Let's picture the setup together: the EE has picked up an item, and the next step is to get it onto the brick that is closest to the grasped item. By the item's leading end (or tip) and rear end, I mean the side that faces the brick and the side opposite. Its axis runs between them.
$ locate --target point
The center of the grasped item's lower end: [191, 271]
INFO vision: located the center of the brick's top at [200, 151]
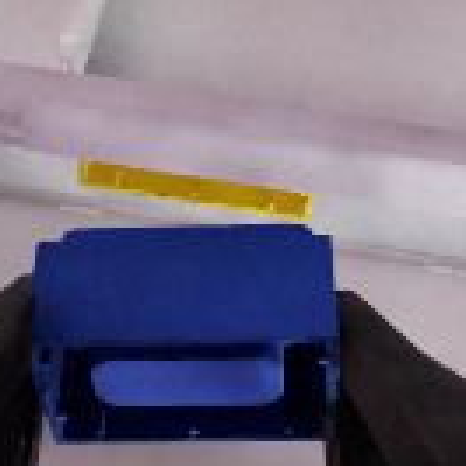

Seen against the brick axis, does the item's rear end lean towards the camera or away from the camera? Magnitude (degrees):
1° away
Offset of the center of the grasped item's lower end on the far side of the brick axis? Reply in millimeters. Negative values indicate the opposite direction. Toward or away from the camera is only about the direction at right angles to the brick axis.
-1.6
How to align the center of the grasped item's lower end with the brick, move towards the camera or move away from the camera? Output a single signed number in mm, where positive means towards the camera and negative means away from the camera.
-1.6
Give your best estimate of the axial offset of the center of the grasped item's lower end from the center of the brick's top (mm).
30.0
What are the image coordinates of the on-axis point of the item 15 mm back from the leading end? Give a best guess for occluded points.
[188, 346]
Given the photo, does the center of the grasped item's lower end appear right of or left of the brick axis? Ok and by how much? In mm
1.6 mm right
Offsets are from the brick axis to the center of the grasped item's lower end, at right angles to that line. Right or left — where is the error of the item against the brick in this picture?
Right
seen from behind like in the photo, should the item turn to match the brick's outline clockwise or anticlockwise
clockwise
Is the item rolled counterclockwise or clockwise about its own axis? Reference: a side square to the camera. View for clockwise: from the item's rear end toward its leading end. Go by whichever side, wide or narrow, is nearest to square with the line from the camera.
counterclockwise
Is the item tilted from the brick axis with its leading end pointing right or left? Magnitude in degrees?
5° left
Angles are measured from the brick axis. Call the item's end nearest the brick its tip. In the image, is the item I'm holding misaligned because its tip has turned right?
No
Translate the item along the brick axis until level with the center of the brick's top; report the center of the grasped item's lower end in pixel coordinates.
[210, 147]
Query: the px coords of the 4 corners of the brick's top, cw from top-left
[81, 72], [339, 113], [308, 223], [76, 186]
